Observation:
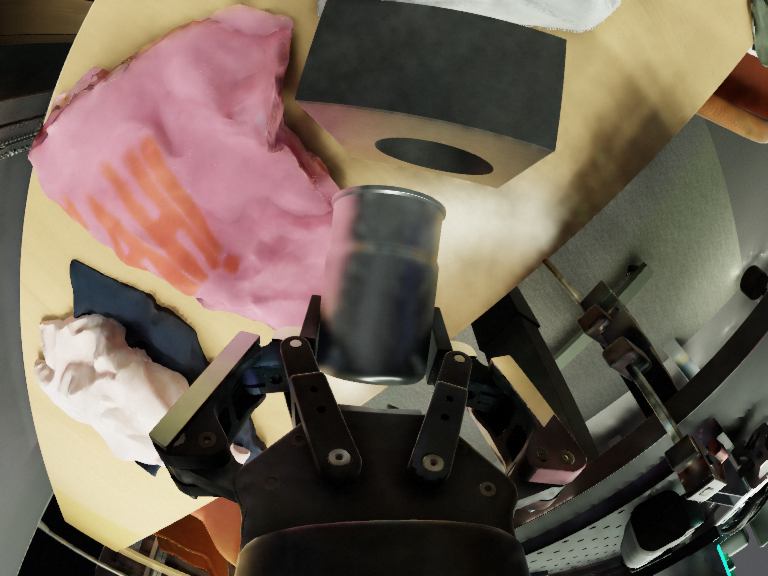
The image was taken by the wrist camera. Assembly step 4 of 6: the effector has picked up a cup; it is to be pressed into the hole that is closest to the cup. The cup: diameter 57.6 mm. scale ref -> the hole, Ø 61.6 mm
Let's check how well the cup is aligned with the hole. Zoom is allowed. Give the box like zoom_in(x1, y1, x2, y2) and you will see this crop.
zoom_in(200, 50, 610, 460)
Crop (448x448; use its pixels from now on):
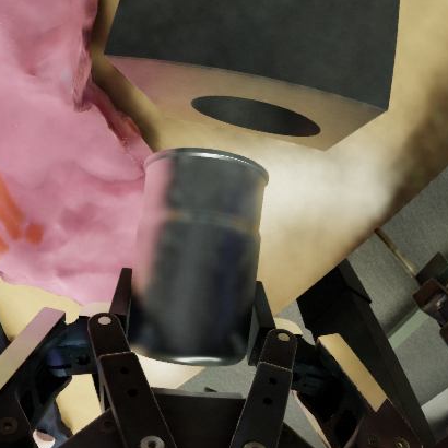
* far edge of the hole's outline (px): [250, 129]
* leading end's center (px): [206, 172]
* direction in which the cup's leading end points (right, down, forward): [0.11, -0.99, 0.11]
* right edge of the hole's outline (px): [318, 134]
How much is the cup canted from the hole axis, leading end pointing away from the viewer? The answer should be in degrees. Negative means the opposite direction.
16
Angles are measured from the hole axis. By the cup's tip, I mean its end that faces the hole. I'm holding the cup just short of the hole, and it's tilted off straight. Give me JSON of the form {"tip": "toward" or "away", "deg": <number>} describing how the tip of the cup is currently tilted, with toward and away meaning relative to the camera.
{"tip": "away", "deg": 16}
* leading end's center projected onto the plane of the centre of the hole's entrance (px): [220, 109]
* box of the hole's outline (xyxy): [190, 95, 320, 136]
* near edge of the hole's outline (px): [262, 101]
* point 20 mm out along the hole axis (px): [246, 158]
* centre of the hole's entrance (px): [255, 117]
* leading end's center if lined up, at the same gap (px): [241, 180]
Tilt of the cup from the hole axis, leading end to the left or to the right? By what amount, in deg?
left, 6 deg
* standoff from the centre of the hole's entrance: 31 mm
